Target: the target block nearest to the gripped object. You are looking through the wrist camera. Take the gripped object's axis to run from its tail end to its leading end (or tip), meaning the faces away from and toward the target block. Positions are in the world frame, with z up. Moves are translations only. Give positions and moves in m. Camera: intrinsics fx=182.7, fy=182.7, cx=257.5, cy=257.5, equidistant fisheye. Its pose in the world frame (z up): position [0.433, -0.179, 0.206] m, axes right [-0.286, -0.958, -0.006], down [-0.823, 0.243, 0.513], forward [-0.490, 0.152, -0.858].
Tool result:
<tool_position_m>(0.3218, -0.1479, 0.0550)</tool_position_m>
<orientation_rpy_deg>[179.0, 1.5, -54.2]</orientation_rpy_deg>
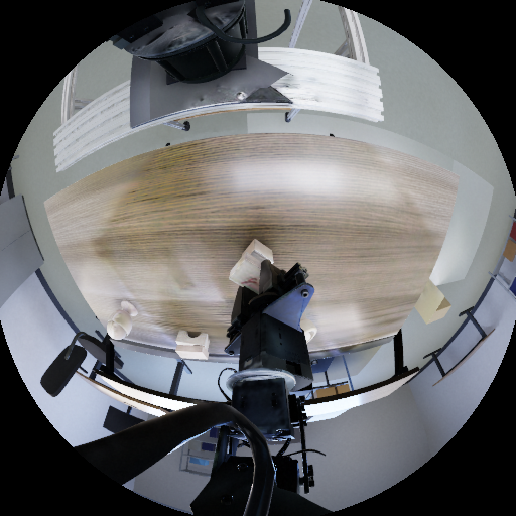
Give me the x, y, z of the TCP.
(0.3218, -0.1479, 0.0550)
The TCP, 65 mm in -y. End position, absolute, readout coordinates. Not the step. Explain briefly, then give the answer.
Now at (0.3218, -0.1479, 0.0550)
Move by (0.0000, -0.0650, 0.0000)
x: 0.3218 + 0.0000 = 0.3218
y: -0.1479 - 0.0650 = -0.2129
z: 0.0550 + 0.0000 = 0.0550
=> (0.3218, -0.2129, 0.0550)
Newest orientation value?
[179.0, 1.5, -54.2]
